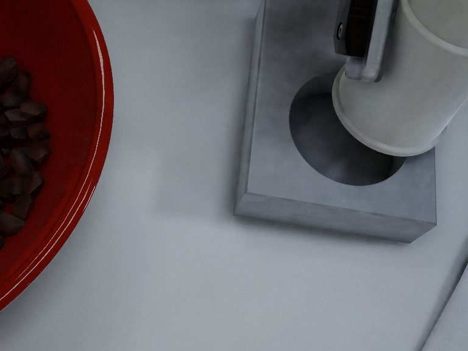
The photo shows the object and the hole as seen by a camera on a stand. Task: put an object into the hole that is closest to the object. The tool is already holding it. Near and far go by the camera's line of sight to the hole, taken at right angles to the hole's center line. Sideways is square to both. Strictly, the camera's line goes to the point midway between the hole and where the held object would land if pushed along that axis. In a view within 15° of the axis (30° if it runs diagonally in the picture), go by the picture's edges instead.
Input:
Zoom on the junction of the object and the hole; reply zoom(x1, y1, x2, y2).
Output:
zoom(178, 0, 468, 290)
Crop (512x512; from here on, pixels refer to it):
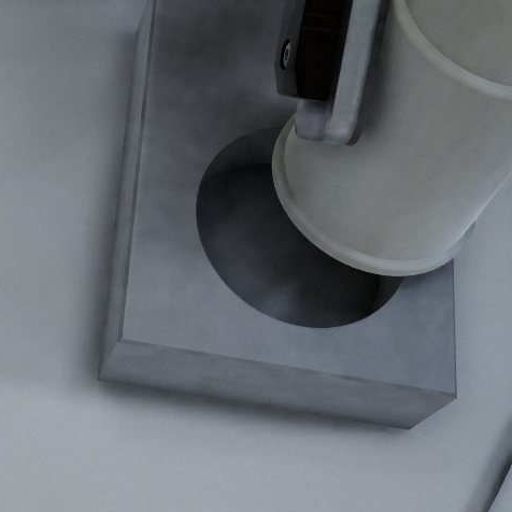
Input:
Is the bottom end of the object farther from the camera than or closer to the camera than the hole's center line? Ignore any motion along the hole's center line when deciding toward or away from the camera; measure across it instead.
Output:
Farther
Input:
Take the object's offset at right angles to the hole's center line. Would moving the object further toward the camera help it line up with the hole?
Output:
Yes
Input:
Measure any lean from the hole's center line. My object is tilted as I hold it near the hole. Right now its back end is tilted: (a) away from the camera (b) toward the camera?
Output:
a
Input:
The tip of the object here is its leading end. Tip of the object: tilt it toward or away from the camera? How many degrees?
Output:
Away, 5.9°
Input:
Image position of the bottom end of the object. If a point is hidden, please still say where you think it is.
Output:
(372, 185)
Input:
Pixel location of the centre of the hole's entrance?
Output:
(304, 223)
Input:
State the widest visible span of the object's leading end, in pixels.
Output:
215
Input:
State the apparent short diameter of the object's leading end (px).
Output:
159
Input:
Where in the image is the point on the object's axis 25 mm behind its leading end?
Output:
(423, 111)
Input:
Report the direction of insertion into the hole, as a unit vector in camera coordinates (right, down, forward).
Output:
[-0.17, 0.38, 0.91]
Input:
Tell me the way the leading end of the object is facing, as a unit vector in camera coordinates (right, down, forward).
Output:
[-0.19, 0.49, 0.85]
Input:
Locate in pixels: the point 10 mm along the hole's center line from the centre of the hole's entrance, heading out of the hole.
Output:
(321, 201)
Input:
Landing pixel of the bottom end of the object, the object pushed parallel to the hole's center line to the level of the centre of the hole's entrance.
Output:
(362, 198)
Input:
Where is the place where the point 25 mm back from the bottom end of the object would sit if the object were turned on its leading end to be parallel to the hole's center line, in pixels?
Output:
(423, 123)
